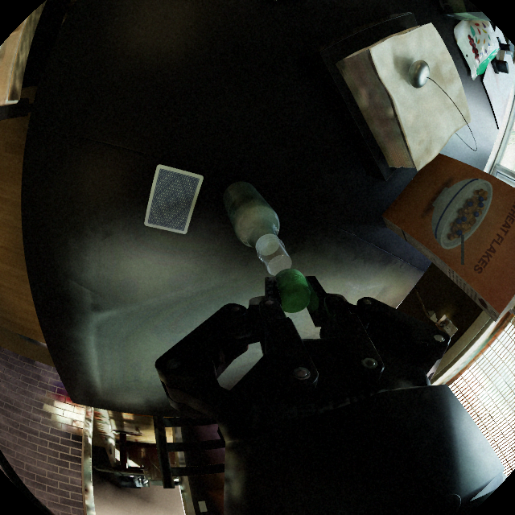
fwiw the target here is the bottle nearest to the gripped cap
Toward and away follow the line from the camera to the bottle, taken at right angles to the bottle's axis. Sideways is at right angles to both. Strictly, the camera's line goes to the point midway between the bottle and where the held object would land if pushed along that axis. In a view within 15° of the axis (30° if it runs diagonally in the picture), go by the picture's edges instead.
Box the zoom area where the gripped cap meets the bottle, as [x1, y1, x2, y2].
[230, 220, 330, 320]
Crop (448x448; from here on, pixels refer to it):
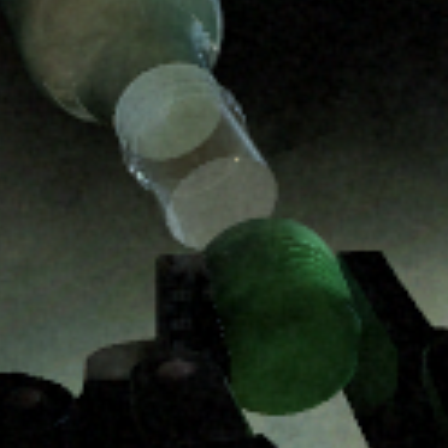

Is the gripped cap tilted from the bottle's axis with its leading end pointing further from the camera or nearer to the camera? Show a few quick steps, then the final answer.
If it were straight, the gripped cap would be seen about 47° from end-on
It's seen about 31° from end-on
Its rear end leans 47 - 31 = 16° nearer to the camera, so its leading end points further from the camera
Answer: Further

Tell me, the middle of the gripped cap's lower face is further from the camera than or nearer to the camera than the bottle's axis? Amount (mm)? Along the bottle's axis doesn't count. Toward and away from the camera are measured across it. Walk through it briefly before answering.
Leading end at (263, 281), bottle at (222, 204)
Gap along the axis ≈ 15.0 mm
Pushed straight on, it lands at (233, 228)
Its miss has a component of 26.6 px further from the camera
Scale that way ≈ 4.05 px/mm
Offset = 26.6 / 4.05 = 6.6 mm
Answer: 6.6 mm further

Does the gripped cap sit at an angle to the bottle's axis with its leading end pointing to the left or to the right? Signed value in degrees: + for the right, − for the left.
6

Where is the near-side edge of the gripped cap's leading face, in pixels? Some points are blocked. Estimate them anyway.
(233, 224)

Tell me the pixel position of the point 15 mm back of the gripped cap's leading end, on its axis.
(278, 328)

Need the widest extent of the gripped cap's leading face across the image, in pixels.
146

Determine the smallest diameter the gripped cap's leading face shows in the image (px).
124

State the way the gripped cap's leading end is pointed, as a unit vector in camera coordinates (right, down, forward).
[-0.04, -0.40, 0.92]
